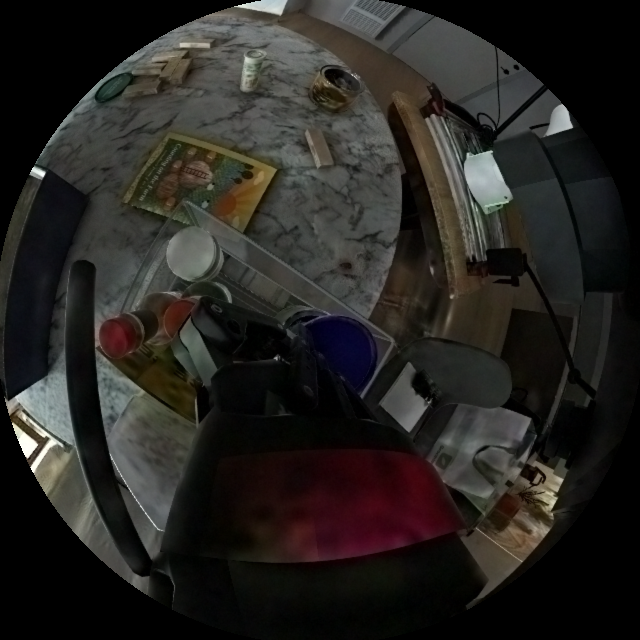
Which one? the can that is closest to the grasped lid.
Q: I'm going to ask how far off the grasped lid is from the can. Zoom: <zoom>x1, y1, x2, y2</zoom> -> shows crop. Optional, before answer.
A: <zoom>210, 260, 420, 470</zoom>
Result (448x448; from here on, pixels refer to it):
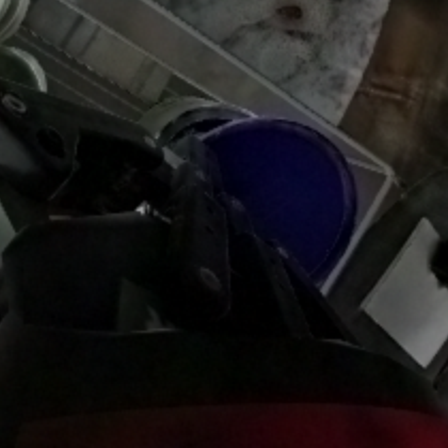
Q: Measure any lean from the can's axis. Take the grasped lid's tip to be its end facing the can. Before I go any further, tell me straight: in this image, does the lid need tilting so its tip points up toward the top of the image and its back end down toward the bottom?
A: No
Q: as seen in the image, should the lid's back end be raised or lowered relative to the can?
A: it should be raised.
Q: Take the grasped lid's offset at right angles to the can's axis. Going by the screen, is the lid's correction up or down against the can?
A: The correction is down on the screen.
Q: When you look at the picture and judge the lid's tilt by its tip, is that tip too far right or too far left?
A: The tip is too far right.
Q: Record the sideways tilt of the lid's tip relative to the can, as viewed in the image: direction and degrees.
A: Right, 7°
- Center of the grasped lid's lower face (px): (254, 216)
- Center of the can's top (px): (216, 181)
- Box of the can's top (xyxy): [140, 103, 286, 253]
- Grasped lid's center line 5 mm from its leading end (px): (258, 222)
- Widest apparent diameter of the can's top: 154 px
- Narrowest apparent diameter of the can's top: 141 px
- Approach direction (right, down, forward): [-0.37, -0.14, 0.92]
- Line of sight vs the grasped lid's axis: 30 degrees
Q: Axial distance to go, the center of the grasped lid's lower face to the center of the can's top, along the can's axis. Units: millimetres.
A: Unclear at this size: probably 47 to 74 mm. A closer look would settle it.
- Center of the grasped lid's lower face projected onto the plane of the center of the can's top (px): (202, 177)
